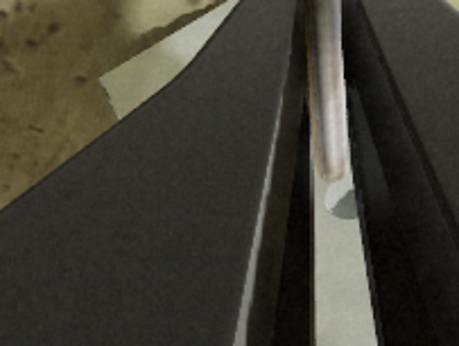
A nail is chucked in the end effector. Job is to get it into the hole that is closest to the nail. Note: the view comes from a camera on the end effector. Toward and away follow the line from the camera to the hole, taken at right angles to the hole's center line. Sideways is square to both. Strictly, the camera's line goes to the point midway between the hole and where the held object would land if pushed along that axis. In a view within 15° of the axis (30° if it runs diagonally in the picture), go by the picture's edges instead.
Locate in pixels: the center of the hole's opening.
[351, 195]
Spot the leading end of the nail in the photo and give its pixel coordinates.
[331, 170]
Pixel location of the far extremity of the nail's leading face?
[324, 155]
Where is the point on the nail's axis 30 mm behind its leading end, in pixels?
[324, 64]
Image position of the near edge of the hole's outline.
[362, 216]
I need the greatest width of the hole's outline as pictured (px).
55 px
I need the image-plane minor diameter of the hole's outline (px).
45 px
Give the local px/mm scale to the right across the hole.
6.1
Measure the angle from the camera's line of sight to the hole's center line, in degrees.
33°
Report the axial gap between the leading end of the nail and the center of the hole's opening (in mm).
14 mm
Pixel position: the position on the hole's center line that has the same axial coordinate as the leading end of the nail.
[329, 152]
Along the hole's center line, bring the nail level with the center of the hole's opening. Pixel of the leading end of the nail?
[353, 212]
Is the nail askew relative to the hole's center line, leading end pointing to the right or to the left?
left
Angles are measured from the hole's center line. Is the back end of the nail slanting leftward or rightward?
It slants rightward.
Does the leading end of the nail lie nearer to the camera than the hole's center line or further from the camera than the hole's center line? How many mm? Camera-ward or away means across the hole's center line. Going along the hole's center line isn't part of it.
nearer, 3 mm
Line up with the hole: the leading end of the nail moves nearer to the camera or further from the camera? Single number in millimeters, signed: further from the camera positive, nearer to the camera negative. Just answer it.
3
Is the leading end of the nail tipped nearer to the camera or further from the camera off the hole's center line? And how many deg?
further, 12°
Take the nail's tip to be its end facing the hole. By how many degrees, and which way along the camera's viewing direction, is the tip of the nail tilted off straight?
12° away from the camera
